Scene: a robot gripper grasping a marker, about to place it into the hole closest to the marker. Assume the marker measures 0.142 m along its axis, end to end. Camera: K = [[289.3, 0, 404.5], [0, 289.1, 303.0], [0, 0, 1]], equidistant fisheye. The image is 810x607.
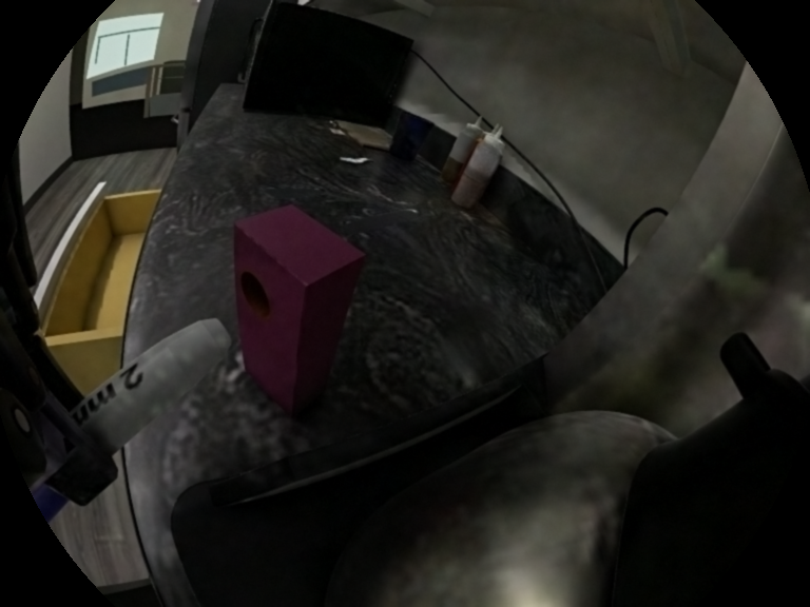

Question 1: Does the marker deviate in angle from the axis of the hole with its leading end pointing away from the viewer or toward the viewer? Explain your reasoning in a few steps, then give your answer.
If it were straight, the marker would be seen about 74° from end-on
It's seen about 78° from end-on
Its tail end leans 78 - 74 = 4° away from the viewer, so its leading end points toward the viewer
Answer: toward

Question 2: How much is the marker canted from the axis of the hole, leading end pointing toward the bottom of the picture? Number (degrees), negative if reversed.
-4

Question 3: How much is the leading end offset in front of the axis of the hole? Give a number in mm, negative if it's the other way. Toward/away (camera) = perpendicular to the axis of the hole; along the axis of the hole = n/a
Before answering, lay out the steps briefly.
Leading end at [223, 330], hole at [254, 294]
Gap along the axis ≈ 23.3 mm
Pushed straight in, it lands at [272, 301]
Its miss has a component of 13.2 px toward the viewer
Scale that way ≈ 1.03 px/mm
Offset = 13.2 / 1.03 = 12.8 mm
Answer: 12.8
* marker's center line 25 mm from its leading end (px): [168, 371]
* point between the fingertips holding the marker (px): [85, 455]
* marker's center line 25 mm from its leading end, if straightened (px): [166, 367]
